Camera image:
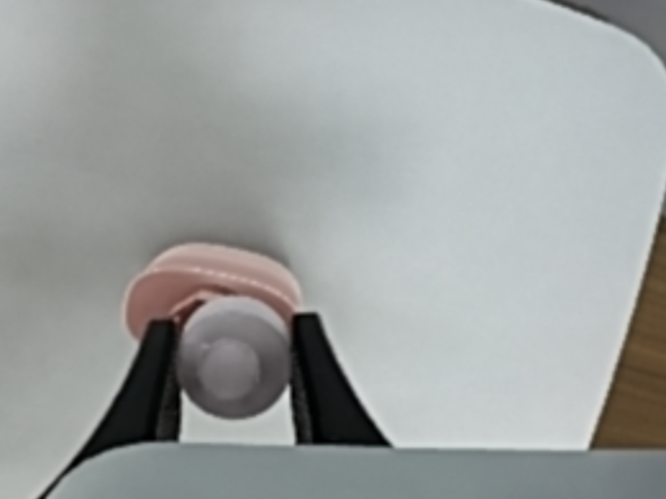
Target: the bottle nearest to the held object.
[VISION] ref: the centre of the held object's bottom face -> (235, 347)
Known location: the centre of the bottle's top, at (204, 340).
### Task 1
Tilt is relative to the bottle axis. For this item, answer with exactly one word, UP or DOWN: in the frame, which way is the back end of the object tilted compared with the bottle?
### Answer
DOWN

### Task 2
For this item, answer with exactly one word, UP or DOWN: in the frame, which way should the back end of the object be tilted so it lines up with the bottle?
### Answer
UP

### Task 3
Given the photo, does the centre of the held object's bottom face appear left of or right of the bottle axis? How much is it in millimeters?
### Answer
right, 7.6 mm

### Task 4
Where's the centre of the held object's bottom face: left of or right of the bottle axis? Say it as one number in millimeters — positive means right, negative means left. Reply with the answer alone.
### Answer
7.6

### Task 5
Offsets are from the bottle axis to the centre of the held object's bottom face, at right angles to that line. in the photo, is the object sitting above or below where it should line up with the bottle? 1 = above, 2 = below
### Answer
2
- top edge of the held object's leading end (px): (235, 294)
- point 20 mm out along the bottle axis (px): (196, 359)
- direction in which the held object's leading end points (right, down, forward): [0.03, -0.36, 0.93]
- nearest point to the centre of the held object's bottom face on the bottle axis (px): (203, 342)
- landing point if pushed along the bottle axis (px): (236, 344)
